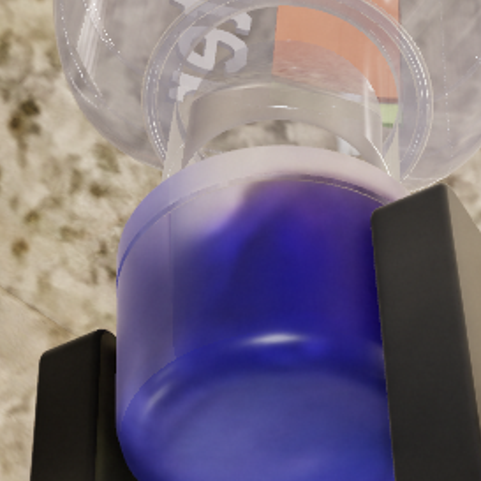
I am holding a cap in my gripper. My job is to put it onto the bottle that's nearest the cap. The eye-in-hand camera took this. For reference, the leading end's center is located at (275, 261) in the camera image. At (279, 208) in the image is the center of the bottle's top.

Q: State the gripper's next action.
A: Tilt the cap's rear end 6° to the left and 9° toward the viewer, pivoting on its leading end. Move the cap 2.9 mm away from the viewer. Then slide it straight on.
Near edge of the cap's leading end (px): (287, 142)
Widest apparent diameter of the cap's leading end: 317 px
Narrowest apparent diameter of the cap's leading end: 219 px
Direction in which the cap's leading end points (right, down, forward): [-0.04, -0.76, 0.65]
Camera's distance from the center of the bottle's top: 16.6 cm
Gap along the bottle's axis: 13.0 mm
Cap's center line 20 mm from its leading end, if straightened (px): (265, 400)
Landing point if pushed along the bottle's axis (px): (281, 185)
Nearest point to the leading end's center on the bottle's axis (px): (273, 285)
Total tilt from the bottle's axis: 10°
